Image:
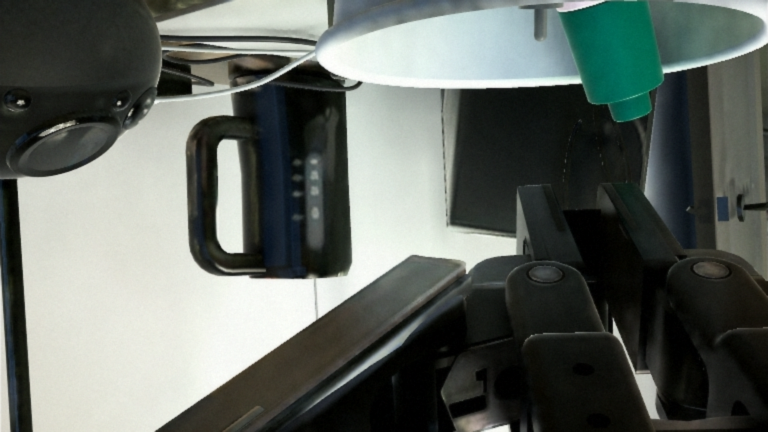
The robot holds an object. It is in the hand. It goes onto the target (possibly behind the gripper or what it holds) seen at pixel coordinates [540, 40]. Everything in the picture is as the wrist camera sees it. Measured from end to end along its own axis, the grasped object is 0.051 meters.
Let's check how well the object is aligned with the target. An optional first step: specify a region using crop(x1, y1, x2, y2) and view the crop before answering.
crop(400, 0, 720, 320)
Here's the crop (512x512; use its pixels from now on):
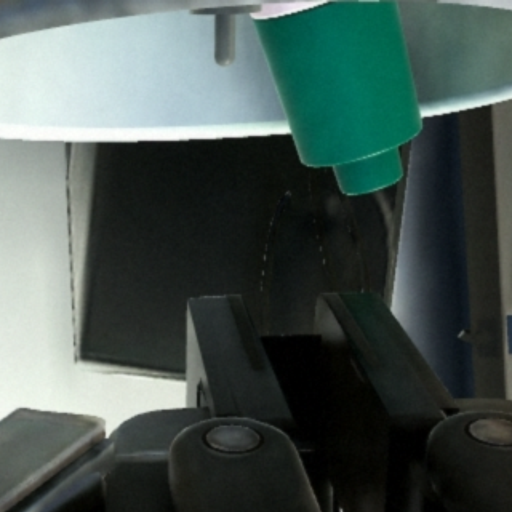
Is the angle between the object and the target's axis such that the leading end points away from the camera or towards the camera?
Away
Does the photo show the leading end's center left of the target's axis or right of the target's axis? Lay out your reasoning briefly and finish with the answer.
Leading end at [277, 337], target at [225, 65]
Gap along the axis ≈ 34.9 mm
Pushed straight on, it lands at [264, 62]
Its miss has a component of 38.9 px right
Scale that way ≈ 8.06 px/mm
Offset = 38.9 / 8.06 = 4.8 mm
Answer: Right
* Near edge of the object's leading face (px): [277, 335]
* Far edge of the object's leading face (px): [276, 339]
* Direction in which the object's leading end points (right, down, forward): [-0.03, -1.00, 0.04]
